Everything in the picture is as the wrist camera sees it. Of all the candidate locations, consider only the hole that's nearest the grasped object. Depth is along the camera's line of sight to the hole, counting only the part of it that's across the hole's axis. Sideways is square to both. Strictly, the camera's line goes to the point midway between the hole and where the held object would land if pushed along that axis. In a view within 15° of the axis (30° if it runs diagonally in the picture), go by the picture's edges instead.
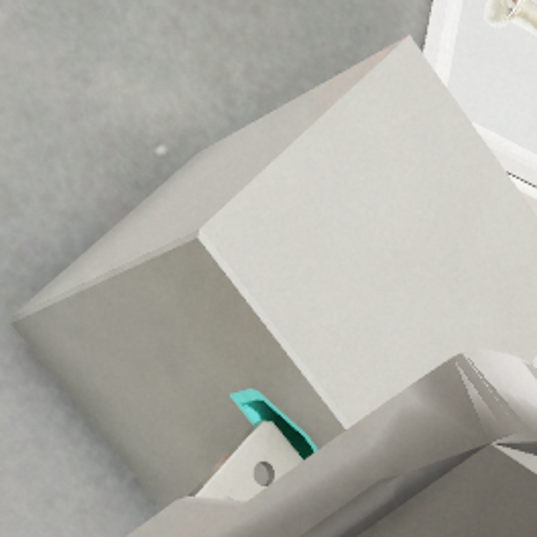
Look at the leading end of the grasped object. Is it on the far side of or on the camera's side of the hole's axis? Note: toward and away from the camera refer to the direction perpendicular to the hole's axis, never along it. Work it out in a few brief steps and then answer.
Leading end at [287, 443], hole at [290, 444]
Gap along the axis ≈ 1.4 mm
Pushed straight in, it lands at [296, 433]
Its miss has a component of 12.3 px towards the camera
Scale that way ≈ 5.29 px/mm
Offset = 12.3 / 5.29 = 2.3 mm
Final answer: camera's side
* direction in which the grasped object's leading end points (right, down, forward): [0.59, -0.60, 0.54]
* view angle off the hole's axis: 61°
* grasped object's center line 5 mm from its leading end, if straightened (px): [254, 480]
